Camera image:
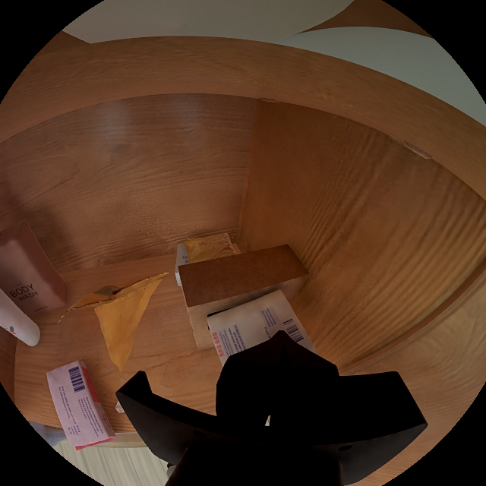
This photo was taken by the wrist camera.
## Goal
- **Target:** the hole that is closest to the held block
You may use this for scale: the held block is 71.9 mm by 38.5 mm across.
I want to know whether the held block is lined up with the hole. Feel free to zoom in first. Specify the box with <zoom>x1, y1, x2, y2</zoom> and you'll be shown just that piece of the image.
<zoom>180, 220, 320, 360</zoom>
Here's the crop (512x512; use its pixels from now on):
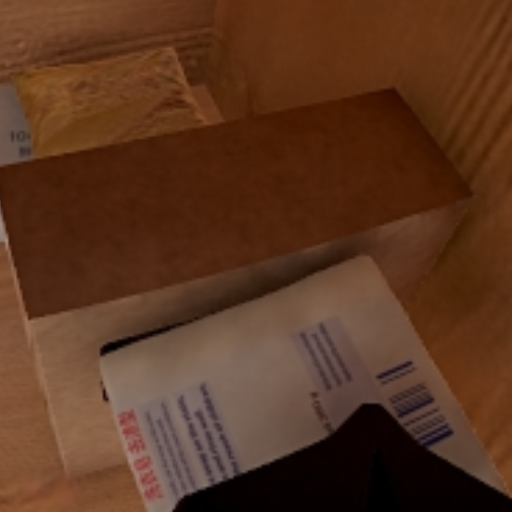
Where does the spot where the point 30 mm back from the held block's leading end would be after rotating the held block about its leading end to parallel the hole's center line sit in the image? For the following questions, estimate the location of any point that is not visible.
(286, 434)
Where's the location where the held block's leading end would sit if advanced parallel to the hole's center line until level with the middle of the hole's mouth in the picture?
(234, 323)
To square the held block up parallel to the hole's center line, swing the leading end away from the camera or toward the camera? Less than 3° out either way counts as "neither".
neither
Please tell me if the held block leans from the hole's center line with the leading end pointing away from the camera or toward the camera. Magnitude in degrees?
Away, 2°
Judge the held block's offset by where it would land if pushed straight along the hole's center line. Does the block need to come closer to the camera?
No.
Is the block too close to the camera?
Yes.
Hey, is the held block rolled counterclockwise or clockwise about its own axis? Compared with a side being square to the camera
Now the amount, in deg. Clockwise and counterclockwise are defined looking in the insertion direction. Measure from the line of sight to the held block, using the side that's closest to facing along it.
Clockwise, 5°
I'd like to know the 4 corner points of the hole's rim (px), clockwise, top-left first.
(99, 343), (367, 265), (331, 334), (102, 404)
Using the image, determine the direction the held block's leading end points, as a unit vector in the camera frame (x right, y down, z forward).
[-0.37, -0.64, 0.68]
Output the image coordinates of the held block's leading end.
(239, 332)
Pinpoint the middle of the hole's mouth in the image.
(231, 340)
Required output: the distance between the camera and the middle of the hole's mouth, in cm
19.6 cm
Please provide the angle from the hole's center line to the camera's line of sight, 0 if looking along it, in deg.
68°
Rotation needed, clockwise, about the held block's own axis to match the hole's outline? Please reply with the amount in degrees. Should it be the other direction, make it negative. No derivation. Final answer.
13
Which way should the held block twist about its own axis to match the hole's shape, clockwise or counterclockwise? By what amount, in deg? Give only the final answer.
Clockwise, 13°
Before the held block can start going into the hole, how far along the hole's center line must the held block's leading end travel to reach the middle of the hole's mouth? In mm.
3 mm
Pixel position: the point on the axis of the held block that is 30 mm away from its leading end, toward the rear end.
(285, 433)
